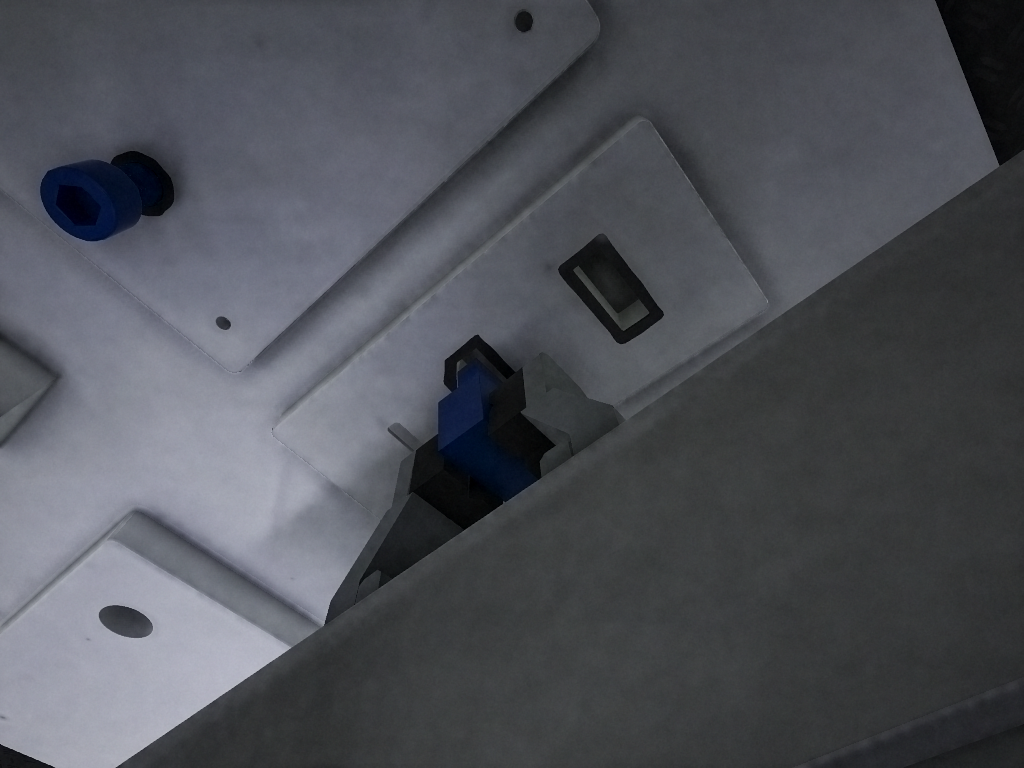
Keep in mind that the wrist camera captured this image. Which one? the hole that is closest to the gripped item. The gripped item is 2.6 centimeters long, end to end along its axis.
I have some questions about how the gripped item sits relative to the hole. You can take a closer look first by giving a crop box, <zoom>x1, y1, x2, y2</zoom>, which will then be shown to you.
<zoom>400, 320, 600, 520</zoom>
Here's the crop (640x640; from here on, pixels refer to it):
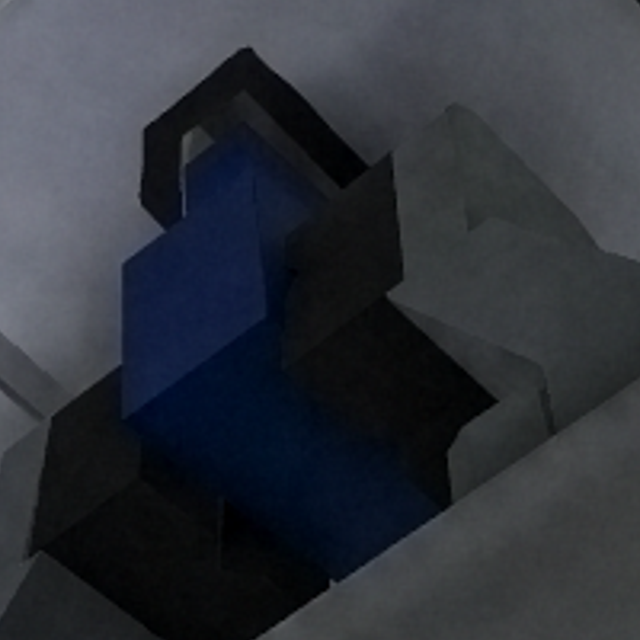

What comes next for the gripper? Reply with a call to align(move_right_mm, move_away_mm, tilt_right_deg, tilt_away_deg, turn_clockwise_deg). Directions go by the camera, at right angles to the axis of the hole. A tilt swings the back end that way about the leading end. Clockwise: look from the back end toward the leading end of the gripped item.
align(-0.1, 0.3, -9, -3, 0)
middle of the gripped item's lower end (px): (277, 218)
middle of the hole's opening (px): (277, 210)
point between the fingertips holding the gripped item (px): (302, 327)
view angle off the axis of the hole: 32 degrees
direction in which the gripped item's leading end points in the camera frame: [-0.11, -0.58, 0.81]
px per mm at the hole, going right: 13.2
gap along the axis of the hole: 1.6 mm
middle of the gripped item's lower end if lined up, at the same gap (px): (275, 221)
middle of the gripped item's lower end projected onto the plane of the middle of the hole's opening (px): (279, 207)
